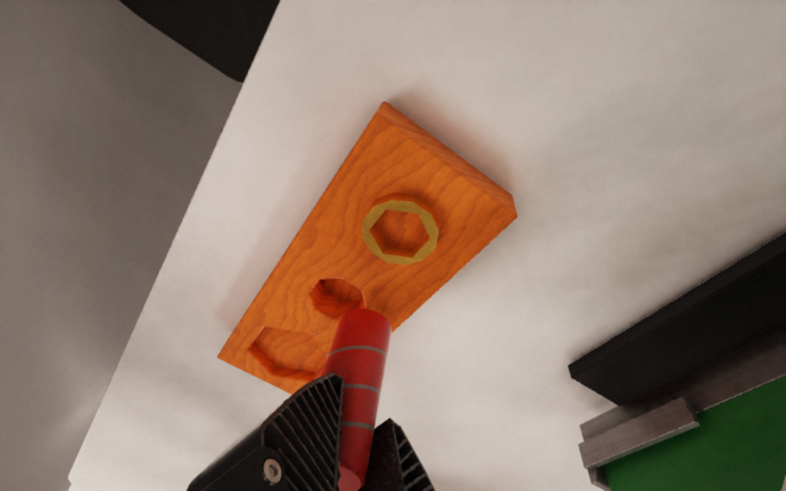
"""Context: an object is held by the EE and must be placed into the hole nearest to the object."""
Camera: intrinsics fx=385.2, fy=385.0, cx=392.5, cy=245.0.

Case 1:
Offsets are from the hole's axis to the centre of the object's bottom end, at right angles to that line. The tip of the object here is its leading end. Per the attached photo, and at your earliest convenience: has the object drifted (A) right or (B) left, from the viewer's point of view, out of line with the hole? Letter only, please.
A
